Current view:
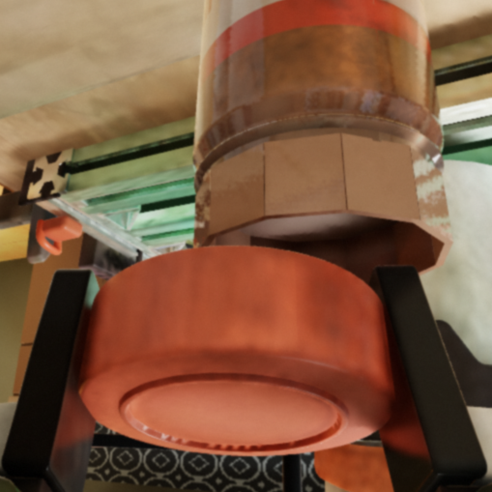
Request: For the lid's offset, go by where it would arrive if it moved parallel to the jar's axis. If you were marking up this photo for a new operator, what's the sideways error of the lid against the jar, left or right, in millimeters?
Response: Left, 16.5 mm

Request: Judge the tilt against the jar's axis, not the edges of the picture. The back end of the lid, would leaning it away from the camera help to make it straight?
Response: Yes

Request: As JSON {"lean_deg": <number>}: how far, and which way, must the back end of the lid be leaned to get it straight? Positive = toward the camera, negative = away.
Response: {"lean_deg": -15.0}

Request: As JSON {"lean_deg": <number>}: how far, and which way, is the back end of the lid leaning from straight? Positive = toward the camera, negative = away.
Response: {"lean_deg": 15.0}
